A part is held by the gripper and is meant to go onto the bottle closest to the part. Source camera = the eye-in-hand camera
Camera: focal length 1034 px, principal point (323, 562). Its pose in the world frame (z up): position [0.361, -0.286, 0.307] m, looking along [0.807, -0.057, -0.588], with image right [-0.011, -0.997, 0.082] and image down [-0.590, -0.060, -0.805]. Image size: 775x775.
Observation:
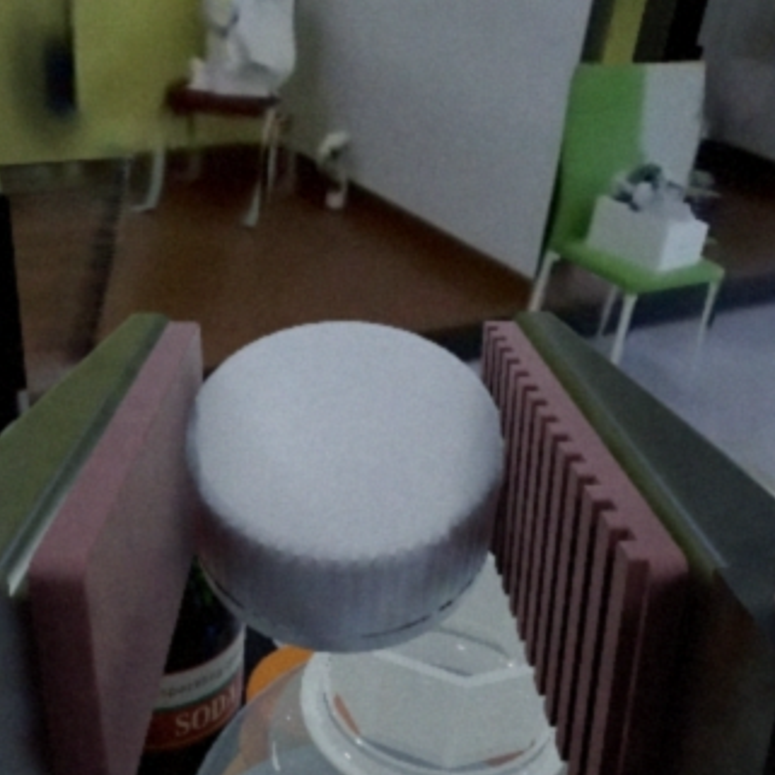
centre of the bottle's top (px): (455, 607)
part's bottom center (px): (342, 525)
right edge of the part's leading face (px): (489, 545)
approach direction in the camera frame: [-0.08, 0.81, 0.59]
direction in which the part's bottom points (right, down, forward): [0.01, 0.57, 0.82]
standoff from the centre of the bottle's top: 8.1 mm
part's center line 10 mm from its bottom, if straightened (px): (351, 440)
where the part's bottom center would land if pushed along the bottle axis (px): (335, 587)
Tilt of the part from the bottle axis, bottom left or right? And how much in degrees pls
2° right
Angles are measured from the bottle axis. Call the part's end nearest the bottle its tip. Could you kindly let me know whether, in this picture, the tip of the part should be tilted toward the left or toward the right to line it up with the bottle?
The tip should be tilted toward the left.
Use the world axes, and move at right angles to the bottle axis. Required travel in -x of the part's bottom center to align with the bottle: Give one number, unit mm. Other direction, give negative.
2.1
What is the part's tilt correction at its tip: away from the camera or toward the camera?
The tip needs 20° toward the camera.
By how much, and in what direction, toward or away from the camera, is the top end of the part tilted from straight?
20° toward the camera
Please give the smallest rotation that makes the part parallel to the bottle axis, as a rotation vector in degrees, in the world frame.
[5, 19, 0]
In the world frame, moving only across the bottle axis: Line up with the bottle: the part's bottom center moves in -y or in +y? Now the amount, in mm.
12.9 mm -y
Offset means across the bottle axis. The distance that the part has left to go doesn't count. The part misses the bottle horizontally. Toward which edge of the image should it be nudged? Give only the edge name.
right
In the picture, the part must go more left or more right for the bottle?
More right
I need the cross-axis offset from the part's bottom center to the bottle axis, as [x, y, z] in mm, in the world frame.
[-2.1, -12.9, 0.0]
